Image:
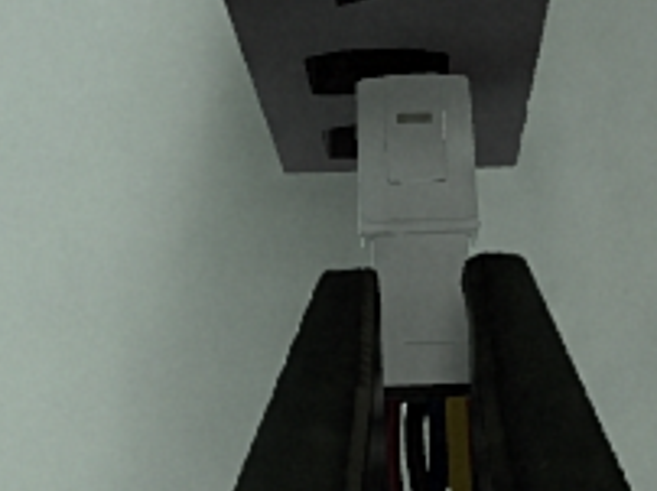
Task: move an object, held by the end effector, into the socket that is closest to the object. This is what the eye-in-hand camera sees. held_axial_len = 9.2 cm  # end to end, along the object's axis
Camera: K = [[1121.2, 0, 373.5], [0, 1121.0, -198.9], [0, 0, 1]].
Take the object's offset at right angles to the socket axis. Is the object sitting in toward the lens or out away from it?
out

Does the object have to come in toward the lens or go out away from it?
in

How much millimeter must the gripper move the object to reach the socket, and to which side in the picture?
3.3 mm to the left

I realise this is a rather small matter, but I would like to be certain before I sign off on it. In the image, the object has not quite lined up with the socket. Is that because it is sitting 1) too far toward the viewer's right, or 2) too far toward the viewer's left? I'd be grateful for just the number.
1

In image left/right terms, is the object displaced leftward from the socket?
No
